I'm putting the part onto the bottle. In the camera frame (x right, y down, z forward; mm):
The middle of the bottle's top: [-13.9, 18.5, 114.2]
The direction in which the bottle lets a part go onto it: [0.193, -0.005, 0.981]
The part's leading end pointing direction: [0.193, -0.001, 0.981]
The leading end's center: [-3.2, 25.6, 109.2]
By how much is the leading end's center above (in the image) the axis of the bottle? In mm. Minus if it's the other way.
-7.1
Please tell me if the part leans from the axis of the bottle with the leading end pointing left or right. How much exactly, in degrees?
0 degrees
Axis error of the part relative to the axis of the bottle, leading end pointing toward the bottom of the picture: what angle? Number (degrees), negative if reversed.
0
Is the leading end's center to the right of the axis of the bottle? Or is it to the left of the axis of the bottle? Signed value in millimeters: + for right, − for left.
11.4
